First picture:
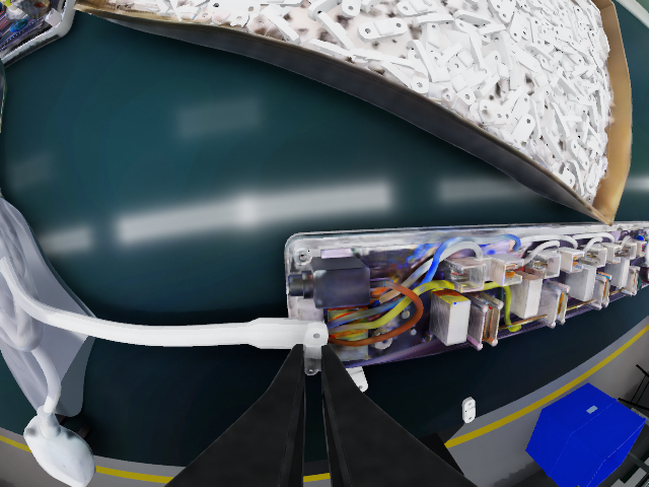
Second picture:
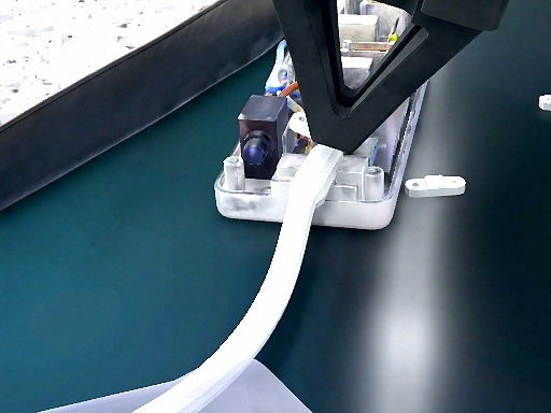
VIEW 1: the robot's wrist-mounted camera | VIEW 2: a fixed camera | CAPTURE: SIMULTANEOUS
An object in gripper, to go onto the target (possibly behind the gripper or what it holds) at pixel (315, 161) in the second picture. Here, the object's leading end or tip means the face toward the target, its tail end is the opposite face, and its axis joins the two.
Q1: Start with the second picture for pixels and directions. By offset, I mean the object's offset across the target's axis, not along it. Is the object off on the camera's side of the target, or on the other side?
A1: the other side
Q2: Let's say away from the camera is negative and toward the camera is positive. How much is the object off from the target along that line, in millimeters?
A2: -9 mm
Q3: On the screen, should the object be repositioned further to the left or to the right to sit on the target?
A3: It should be repositioned further to the left.
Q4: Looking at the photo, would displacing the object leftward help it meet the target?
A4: Yes
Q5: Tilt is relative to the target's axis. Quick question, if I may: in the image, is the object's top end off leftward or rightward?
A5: It is off 15° rightward.
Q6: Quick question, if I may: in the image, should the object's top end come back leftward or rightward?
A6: It should come back 15° leftward.
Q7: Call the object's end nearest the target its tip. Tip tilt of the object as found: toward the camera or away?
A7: As found, the tip is tilted 8° away from the camera.
